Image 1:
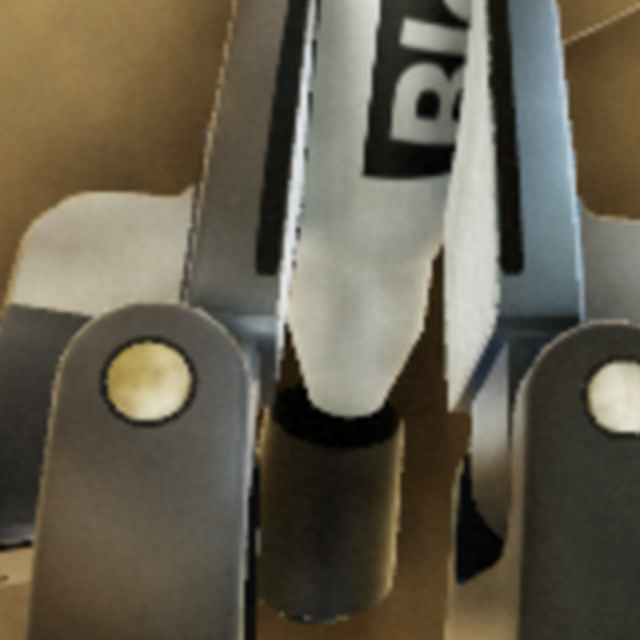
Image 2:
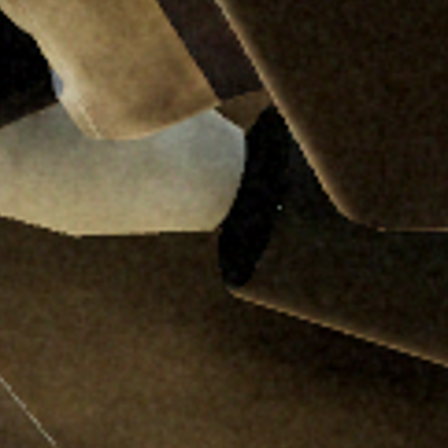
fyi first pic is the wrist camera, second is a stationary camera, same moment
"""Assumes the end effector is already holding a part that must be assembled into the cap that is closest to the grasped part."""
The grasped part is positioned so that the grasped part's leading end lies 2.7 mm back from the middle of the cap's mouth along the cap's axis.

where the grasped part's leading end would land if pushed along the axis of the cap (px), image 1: (342,418)
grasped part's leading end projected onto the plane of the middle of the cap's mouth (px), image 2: (257,186)

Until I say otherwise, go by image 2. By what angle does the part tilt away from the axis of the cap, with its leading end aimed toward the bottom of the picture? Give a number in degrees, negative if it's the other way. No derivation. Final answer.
+3
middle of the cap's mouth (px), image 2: (256,197)
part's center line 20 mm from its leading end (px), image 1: (364,230)

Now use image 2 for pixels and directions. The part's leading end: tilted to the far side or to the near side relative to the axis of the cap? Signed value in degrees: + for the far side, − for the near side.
+4
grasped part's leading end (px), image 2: (222,178)
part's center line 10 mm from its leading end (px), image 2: (100,143)
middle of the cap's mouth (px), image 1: (334,415)
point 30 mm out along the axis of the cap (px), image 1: (369,156)
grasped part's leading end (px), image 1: (345,396)
